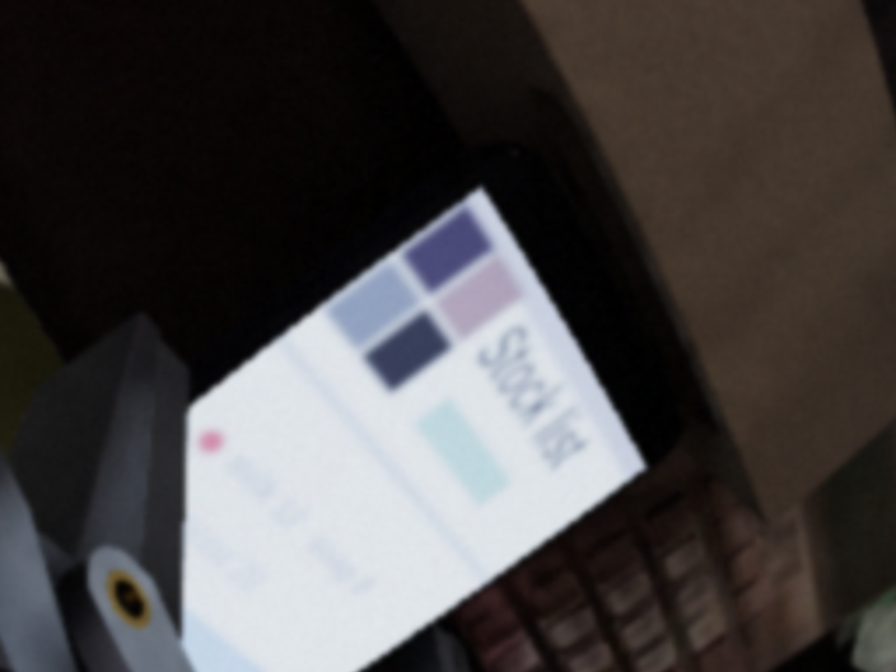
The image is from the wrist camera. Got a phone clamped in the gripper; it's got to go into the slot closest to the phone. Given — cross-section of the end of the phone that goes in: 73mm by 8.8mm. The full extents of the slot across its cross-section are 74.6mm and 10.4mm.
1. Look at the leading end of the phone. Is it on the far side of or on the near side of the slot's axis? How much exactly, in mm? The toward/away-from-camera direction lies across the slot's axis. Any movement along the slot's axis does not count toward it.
8.2 mm to the far side

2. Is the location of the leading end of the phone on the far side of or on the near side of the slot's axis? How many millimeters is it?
8.2 mm to the far side

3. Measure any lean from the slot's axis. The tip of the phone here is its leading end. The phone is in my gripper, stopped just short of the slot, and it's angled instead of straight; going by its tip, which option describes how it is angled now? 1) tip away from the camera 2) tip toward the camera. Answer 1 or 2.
2

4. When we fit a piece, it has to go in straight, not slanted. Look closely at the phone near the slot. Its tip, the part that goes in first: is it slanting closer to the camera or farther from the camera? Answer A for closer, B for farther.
A

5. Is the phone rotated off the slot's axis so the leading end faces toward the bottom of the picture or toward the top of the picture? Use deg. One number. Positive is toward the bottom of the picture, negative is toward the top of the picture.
1
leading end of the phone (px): (618, 292)
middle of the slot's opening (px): (639, 278)
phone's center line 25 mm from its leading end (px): (501, 378)
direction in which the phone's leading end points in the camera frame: [0.80, -0.59, -0.16]
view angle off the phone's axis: 78°
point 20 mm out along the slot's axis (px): (545, 352)
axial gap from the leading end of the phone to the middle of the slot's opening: 2.1 mm
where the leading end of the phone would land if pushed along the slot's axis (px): (627, 284)
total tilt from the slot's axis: 3°
